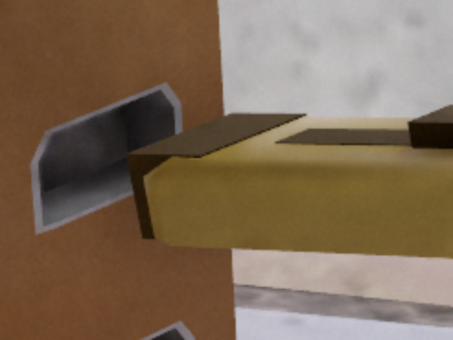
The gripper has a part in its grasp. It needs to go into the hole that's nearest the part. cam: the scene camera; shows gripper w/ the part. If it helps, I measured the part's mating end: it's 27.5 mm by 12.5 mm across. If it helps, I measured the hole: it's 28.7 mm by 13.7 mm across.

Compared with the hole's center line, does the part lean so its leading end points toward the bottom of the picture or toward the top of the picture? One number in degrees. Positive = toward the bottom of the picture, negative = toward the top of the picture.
9
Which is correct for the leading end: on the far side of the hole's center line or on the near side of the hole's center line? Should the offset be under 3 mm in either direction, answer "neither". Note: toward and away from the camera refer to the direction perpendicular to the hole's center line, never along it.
neither
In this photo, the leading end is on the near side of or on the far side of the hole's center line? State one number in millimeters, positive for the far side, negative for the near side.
0.5
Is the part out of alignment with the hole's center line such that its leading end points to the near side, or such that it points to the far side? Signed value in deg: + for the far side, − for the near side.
5
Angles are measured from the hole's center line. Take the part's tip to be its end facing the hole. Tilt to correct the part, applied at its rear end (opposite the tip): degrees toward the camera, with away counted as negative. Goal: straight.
-5°
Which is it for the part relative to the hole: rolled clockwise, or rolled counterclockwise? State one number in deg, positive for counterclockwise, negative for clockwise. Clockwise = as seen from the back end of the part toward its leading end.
-1
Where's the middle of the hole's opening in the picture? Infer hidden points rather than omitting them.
(108, 155)
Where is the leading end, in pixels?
(187, 175)
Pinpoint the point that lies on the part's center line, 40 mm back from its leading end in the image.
(403, 181)
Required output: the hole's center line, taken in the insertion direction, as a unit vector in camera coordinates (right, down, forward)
[-0.66, -0.20, 0.72]
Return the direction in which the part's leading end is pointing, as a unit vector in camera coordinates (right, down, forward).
[-0.63, -0.02, 0.78]
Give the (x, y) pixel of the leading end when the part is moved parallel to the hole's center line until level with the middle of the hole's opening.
(111, 154)
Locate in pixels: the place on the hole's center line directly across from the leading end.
(185, 175)
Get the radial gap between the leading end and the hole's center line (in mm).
0.5 mm
